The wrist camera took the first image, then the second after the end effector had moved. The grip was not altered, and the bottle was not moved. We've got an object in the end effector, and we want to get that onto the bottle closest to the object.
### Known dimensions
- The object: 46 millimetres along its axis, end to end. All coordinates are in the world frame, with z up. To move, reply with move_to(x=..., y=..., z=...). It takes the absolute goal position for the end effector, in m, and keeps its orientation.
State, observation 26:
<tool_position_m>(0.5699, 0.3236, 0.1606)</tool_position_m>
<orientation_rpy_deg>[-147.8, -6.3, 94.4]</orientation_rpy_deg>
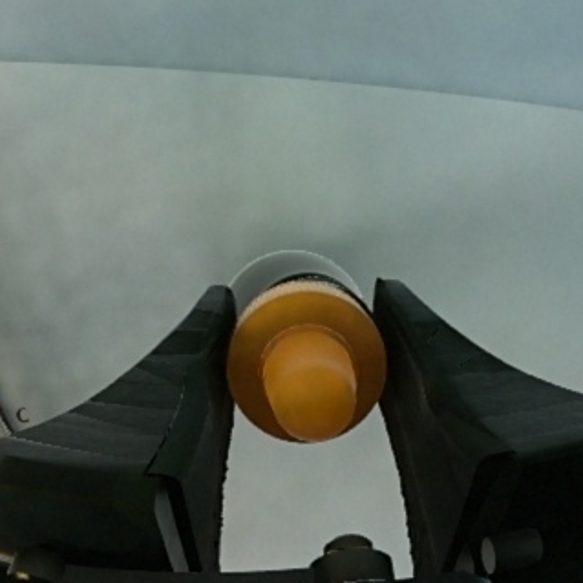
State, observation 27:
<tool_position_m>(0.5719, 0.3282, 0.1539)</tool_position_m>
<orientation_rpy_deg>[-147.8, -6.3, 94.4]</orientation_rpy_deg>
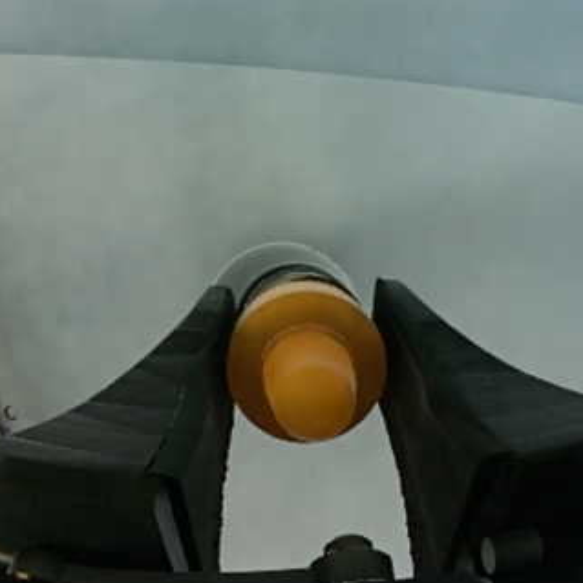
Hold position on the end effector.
move_to(x=0.5719, y=0.3282, z=0.1539)
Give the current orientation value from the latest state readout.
[-147.8, -6.3, 94.4]
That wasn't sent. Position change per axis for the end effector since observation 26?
(0.0020, 0.0046, -0.0067)
